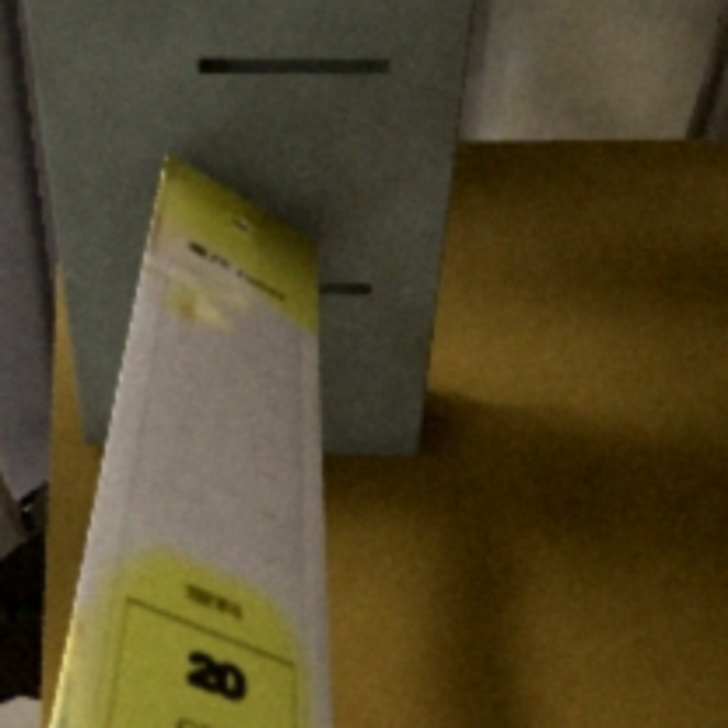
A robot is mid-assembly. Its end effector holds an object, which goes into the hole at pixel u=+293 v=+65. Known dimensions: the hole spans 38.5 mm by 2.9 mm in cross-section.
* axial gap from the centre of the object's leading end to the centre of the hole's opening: 2.5 mm
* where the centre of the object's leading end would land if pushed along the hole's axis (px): x=244, y=196
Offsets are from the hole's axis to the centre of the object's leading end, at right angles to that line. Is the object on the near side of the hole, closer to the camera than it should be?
No
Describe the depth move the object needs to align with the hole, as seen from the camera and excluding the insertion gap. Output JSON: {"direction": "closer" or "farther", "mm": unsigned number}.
{"direction": "closer", "mm": 26.2}
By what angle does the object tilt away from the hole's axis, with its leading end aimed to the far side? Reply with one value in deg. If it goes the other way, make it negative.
0
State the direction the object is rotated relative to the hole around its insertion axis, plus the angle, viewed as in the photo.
clockwise, 31°
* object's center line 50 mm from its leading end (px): x=235, y=317
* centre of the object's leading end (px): x=243, y=201
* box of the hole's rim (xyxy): [197, 57, 388, 73]
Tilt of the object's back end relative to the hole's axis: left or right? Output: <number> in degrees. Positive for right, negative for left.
0
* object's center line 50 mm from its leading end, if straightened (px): x=237, y=315
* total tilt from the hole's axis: 1°
